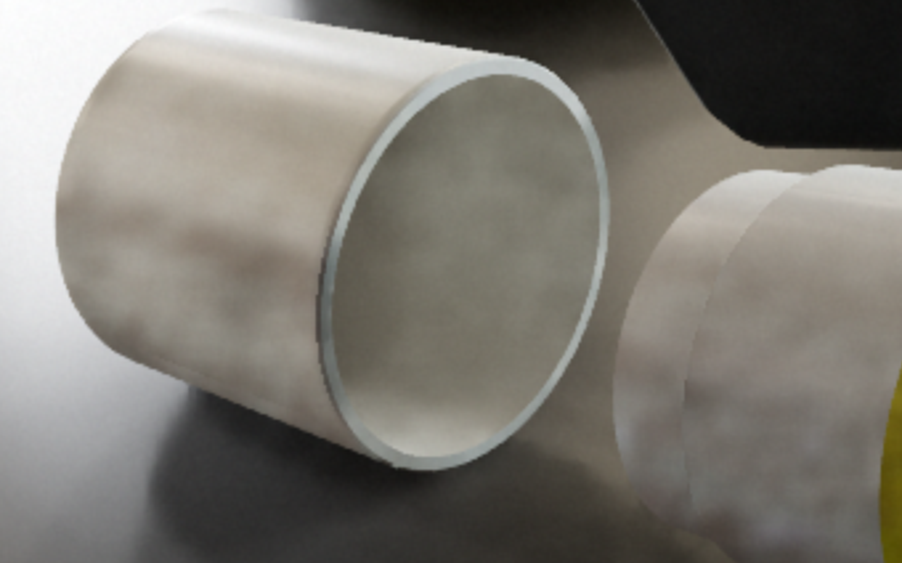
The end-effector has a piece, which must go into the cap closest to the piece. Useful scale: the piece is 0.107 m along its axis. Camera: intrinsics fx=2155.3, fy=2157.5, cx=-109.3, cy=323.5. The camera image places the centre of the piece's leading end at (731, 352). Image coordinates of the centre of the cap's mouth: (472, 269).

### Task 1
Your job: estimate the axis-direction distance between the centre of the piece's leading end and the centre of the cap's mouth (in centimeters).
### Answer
2.0
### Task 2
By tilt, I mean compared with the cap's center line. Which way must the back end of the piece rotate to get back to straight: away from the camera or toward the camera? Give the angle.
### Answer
Away from the camera, 3°
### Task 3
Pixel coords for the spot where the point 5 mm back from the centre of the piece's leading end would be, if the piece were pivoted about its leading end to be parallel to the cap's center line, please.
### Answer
(800, 372)
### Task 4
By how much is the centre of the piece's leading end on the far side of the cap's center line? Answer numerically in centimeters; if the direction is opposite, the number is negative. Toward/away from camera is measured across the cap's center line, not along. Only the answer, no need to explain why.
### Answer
0.3
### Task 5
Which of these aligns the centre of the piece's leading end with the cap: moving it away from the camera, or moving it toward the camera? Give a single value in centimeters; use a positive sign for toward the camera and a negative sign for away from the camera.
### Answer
0.3
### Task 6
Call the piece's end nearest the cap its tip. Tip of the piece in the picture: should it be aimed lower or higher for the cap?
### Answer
higher
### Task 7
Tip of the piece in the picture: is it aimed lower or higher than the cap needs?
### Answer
lower
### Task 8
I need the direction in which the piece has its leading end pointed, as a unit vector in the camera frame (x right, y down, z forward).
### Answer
[-0.53, -0.19, 0.83]
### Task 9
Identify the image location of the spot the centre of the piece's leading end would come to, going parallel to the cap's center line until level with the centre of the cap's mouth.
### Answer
(491, 283)
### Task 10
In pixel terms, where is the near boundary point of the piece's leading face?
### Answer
(616, 320)
